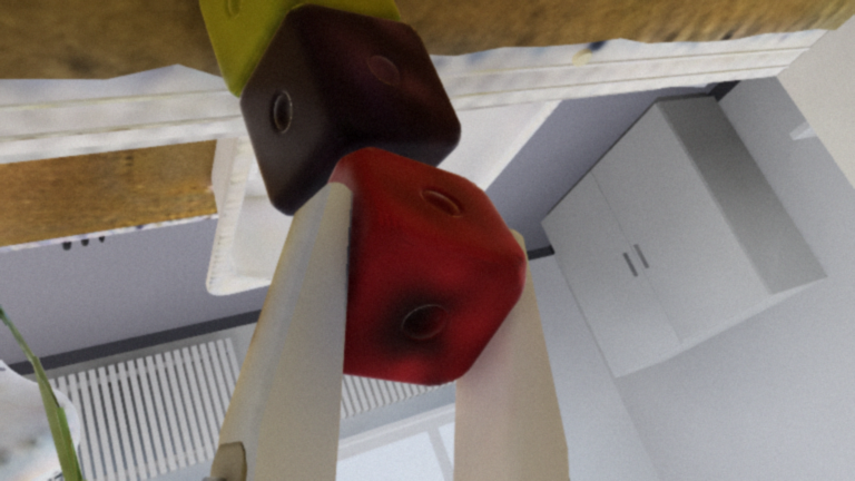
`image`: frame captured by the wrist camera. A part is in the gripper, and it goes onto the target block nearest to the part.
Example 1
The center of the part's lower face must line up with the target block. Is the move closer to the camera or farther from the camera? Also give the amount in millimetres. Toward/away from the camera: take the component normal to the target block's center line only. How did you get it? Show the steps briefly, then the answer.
Leading end at (384, 220), target block at (372, 180)
Gap along the axis ≈ 11.9 mm
Pushed straight on, it lands at (366, 174)
Its miss has a component of 8.2 px closer to the camera
Scale that way ≈ 2.05 px/mm
Offset = 8.2 / 2.05 = 4.0 mm
So: 4.0 mm farther
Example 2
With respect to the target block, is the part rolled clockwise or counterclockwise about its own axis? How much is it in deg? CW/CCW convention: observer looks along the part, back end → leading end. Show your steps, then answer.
Across its leading end, its midline runs from (315, 201) to (445, 236)
Matched to the target block, that would run from (314, 203) to (447, 234)
So it's rolled about 2° clockwise
So: 2 degrees clockwise
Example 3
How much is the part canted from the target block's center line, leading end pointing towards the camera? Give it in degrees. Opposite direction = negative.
-28
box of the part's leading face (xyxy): [286, 134, 480, 289]
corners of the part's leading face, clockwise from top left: (347, 134), (480, 179), (414, 289), (286, 260)
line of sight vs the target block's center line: 63 degrees
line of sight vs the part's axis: 38 degrees
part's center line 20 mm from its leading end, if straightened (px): (415, 303)
